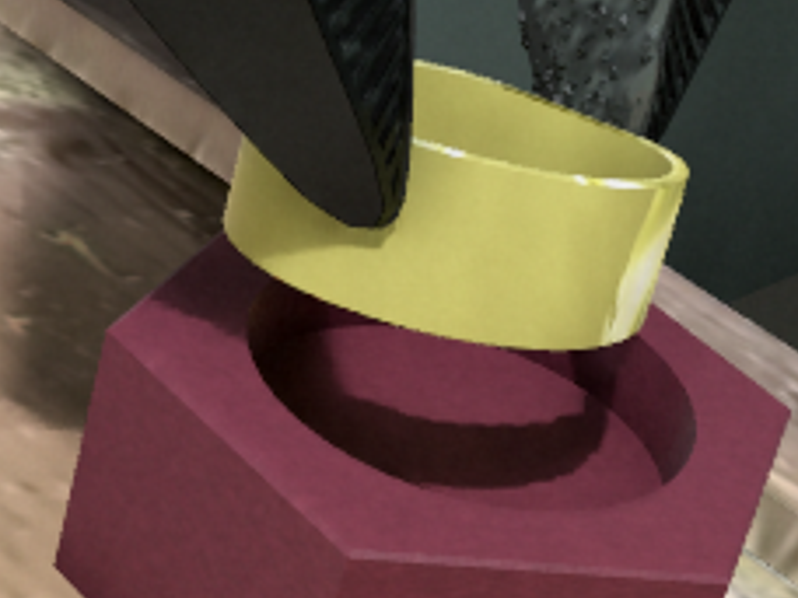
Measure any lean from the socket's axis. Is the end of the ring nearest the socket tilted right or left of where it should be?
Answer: right
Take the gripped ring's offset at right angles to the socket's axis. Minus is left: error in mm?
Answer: -8.4 mm
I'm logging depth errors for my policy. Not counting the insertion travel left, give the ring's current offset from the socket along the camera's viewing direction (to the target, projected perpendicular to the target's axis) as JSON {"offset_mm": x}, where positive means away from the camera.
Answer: {"offset_mm": 2.5}
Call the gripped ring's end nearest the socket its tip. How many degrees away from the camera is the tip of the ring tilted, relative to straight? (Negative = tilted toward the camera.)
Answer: -12°
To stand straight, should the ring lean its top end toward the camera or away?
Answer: toward
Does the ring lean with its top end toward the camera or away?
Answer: away
